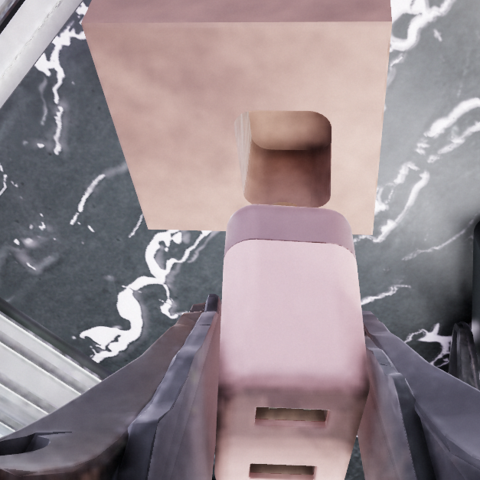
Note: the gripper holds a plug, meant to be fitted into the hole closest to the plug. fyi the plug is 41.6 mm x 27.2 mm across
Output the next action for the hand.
Swing the plug's tail end 4° left and 11° away from the camera, pivoting on its leading end. Turn it 7° counterclockwise, as seen from its tail end. Move the plug 0.8 mm left and 14.3 mm away from the camera. Then guide it straight in.

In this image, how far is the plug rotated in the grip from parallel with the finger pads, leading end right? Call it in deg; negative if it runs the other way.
1

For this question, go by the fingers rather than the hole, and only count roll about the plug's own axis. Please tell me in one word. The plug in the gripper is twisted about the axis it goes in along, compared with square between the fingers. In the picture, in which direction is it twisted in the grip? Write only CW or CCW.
CW

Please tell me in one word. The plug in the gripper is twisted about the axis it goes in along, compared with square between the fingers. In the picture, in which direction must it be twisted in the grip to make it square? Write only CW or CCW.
CCW

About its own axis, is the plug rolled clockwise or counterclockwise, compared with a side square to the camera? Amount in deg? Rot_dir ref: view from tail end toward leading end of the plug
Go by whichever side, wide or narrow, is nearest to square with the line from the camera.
Clockwise, 6°

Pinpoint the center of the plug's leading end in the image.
[282, 223]

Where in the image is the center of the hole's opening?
[284, 163]

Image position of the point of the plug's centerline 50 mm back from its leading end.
[285, 393]

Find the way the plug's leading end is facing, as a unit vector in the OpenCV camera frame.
[0.00, -0.61, 0.79]

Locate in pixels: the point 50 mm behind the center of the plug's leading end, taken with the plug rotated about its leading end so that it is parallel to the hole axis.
[265, 416]

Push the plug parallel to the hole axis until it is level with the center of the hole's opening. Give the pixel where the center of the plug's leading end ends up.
[290, 129]

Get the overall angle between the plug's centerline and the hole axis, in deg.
12°
